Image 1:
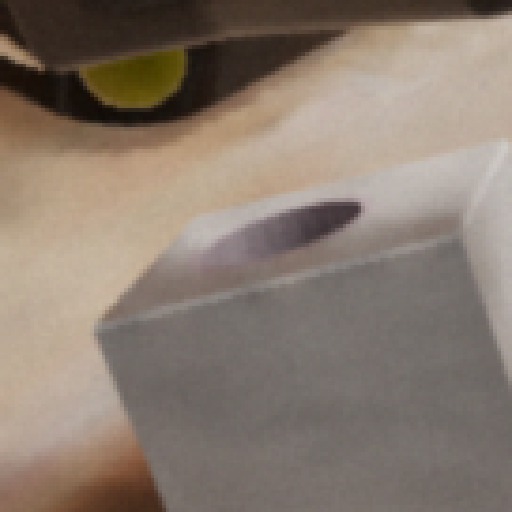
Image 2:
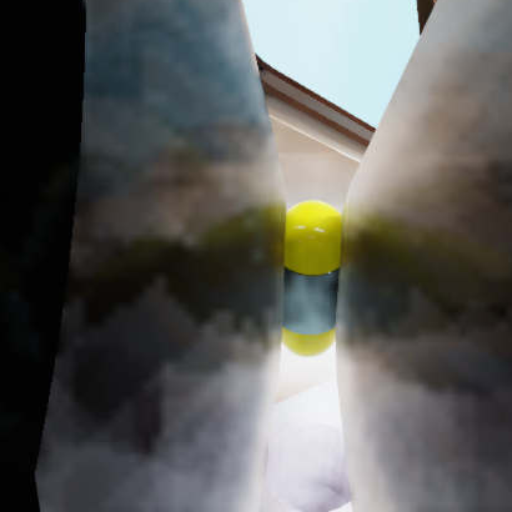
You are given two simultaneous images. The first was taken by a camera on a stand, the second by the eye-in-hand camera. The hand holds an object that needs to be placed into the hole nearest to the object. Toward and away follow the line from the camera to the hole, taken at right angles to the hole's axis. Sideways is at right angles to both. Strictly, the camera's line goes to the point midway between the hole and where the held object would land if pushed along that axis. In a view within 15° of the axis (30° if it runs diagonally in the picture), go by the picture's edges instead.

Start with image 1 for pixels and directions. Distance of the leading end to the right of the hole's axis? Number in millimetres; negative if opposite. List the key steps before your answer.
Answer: Leading end at x=151, y=104, hole at x=282, y=232
Gap along the axis ≈ 13.2 mm
Pushed straight in, it lands at x=204, y=244
Its miss has a component of 77.4 px left
Scale that way ≈ 13.06 px/mm
Offset = 77.4 / 13.06 = 5.9 mm
Answer: -5.9
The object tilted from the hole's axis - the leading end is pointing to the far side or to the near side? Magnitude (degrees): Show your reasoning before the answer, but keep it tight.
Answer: If it were straight, the object would be seen about 80° from end-on
It's seen about 79° from end-on
Its tail end leans 80 - 79 = 1° to the near side, so its leading end points to the far side
Answer: 1° to the far side
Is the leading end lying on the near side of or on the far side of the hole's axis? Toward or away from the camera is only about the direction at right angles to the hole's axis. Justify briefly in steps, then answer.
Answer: Image 1: leading end at x=151, y=104, hole at x=282, y=232
Image 2: leading end at x=307, y=348, hole at x=314, y=465
Let g be the gap along the axis, d the offset away from image 1's camera, and s the offset to the right in image 1
s ≈ -5.9 mm
In image 1 it looks 13.9 mm out along the axis: 0.97 g + 0.26 d = 13.9
In image 2 it looks -2.4 mm across the axis (right is positive): 0.55 d + 0.84 s = -2.4
Solving: g = 13.1 mm, d = 4.6 mm
Answer: far side
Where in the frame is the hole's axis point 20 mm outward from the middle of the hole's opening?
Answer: x=202, y=15
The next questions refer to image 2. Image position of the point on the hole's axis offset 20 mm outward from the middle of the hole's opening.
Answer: x=325, y=353
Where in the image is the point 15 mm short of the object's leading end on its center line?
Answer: x=311, y=254
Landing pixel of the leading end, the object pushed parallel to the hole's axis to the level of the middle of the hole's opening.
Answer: x=301, y=418
